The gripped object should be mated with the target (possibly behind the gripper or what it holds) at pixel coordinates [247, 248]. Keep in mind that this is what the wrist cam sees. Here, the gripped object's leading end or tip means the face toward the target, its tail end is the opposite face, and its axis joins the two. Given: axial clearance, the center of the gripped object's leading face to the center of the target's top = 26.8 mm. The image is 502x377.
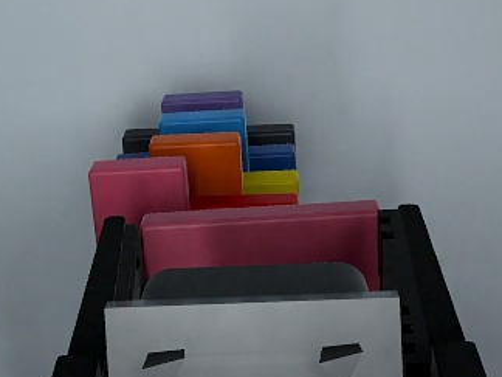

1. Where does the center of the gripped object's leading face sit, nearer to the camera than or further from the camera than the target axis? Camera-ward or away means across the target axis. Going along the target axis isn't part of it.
nearer
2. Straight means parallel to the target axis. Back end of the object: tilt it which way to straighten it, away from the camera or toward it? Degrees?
Away from the camera, 3.7°
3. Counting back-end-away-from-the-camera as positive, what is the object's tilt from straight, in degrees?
-3.7 degrees
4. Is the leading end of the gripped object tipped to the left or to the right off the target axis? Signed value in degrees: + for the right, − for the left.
-0.6
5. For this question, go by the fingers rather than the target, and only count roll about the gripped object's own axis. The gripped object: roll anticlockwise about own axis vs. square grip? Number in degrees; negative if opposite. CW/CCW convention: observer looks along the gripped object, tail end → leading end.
1.3
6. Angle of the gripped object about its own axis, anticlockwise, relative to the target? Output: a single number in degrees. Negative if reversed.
1.6
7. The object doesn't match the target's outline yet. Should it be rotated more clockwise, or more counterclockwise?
It should be rotated more clockwise.
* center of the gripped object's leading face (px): x=263, y=255
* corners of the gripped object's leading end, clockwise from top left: x=142, y=212, x=377, y=197, x=383, y=298, x=152, y=311
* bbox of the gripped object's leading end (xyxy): [142, 197, 383, 311]
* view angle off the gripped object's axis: 22.5 degrees
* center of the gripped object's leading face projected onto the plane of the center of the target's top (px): x=264, y=197
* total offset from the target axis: 12.2 mm
